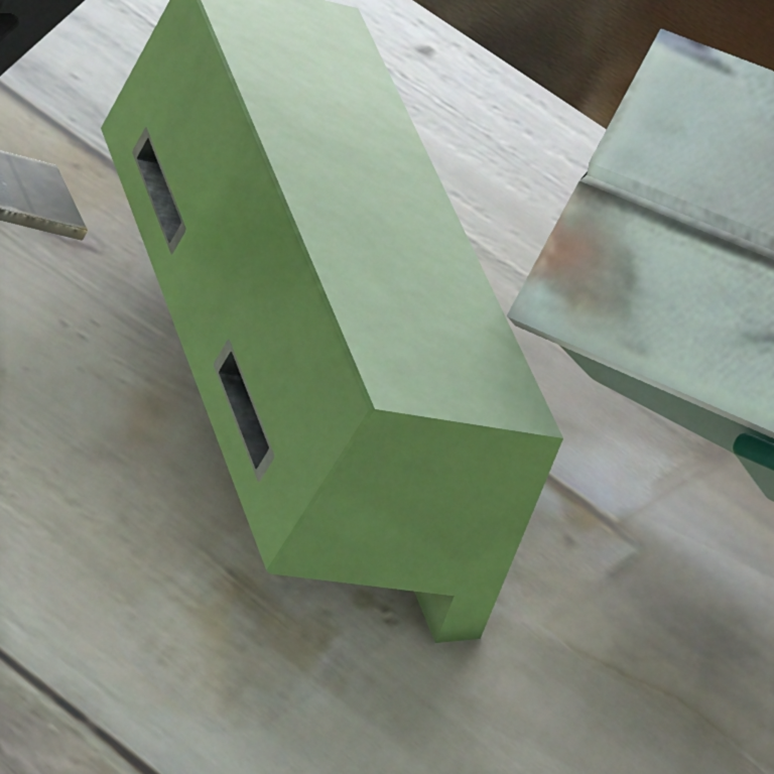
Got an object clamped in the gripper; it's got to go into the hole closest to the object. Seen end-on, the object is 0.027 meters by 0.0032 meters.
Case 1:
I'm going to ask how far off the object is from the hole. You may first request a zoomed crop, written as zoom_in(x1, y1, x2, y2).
zoom_in(0, 90, 270, 360)
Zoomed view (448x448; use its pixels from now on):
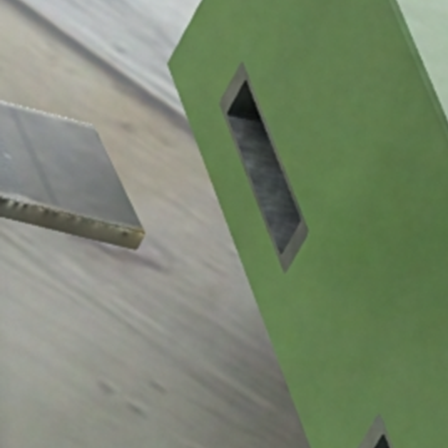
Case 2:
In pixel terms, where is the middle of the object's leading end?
(115,187)
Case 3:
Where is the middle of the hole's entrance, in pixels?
(263,166)
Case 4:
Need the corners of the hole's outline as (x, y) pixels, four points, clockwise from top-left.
(245,77), (301,220), (280,256), (226,113)
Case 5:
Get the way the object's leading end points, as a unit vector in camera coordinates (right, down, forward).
[0.81, 0.19, 0.55]
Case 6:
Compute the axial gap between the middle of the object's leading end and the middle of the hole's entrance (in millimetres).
15.9
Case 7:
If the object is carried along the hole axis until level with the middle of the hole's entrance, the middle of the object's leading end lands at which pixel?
(215,205)
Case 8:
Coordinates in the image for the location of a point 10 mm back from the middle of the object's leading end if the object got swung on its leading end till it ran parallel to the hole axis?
(51,175)
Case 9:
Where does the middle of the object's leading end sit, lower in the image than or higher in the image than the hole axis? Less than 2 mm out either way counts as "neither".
Lower
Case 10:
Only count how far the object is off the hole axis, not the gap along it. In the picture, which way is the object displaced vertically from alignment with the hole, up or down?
Down
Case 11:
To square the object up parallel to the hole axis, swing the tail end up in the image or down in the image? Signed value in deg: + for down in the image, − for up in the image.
+3
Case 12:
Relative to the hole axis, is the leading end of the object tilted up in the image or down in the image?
Down
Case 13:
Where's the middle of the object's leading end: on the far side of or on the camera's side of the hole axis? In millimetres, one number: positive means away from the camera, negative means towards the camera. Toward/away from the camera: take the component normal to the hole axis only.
+12.3
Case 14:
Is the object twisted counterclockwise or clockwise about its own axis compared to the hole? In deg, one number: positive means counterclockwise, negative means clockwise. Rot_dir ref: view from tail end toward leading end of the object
+6
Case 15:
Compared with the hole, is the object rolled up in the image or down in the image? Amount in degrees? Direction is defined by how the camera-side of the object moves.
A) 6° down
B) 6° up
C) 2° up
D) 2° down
B
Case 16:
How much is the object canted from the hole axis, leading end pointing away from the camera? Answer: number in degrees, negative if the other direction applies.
+2
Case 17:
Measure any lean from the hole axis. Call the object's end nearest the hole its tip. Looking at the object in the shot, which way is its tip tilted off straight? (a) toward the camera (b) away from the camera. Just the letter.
b
